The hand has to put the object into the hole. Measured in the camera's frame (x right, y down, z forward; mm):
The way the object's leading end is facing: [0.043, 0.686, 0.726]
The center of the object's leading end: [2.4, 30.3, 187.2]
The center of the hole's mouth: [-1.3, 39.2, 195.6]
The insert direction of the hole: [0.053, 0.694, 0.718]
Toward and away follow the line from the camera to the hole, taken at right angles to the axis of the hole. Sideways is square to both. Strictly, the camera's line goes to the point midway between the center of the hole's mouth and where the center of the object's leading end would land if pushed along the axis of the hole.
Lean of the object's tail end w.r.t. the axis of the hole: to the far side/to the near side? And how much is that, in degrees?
near side, 1°
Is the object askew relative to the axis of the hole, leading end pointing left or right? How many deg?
left, 1°
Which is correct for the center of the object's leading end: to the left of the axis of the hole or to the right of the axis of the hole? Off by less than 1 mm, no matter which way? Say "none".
right
